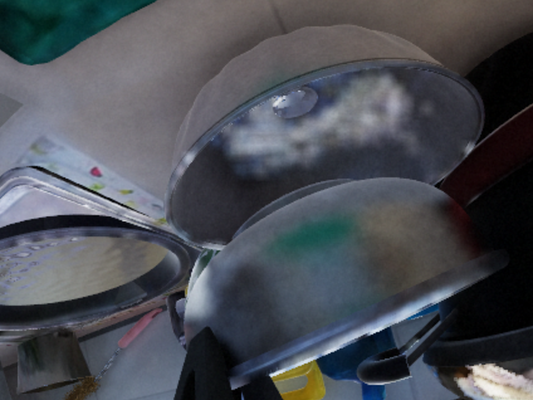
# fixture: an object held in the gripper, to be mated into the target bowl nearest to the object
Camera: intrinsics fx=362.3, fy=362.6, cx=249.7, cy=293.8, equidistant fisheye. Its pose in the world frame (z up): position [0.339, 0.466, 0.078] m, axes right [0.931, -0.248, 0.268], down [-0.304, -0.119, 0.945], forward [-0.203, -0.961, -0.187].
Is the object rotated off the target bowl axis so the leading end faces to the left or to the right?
left
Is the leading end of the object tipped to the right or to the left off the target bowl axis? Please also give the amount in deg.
7 degrees left
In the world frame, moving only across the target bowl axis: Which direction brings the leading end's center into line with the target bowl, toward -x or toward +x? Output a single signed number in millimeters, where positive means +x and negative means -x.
25
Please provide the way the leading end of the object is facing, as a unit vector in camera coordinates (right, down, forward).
[-0.36, -0.90, 0.24]
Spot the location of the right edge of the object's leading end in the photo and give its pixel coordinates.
x=368, y=191
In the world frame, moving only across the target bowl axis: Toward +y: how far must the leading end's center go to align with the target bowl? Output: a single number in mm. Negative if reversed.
-9
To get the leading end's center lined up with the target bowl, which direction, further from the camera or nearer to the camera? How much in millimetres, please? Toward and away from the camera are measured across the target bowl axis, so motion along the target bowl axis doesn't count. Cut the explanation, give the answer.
10 mm further
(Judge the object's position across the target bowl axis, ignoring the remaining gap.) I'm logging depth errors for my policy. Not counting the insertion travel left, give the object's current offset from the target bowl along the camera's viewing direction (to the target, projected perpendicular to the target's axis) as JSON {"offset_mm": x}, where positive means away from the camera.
{"offset_mm": -10}
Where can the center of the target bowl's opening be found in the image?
x=334, y=185
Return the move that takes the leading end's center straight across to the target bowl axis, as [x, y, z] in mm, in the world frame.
[24.7, -8.6, 0.0]
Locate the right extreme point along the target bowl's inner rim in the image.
x=474, y=140
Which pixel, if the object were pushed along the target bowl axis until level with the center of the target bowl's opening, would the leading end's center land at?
x=289, y=193
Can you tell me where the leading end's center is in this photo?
x=300, y=223
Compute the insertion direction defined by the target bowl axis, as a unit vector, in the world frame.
[0.00, 0.00, -1.00]
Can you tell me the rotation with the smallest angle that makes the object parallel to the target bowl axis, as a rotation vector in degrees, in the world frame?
[2, -6, 0]
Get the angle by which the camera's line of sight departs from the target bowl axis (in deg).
67
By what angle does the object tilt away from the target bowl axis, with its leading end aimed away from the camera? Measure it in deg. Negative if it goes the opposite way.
1
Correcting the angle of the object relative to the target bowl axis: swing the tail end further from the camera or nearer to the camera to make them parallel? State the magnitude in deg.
1 degree further
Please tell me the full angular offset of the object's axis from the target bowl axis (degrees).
7
